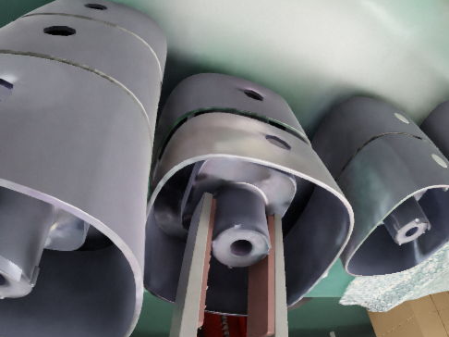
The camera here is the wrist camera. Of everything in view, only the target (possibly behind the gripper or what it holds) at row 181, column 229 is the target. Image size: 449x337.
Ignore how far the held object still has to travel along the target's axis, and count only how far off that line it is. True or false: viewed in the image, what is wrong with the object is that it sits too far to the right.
True

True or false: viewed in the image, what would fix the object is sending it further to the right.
False

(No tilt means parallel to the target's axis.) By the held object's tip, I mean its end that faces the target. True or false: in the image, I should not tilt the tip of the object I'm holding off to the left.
False

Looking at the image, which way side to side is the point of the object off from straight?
Right

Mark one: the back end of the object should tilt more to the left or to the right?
right

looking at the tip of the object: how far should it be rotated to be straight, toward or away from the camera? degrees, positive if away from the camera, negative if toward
-12°
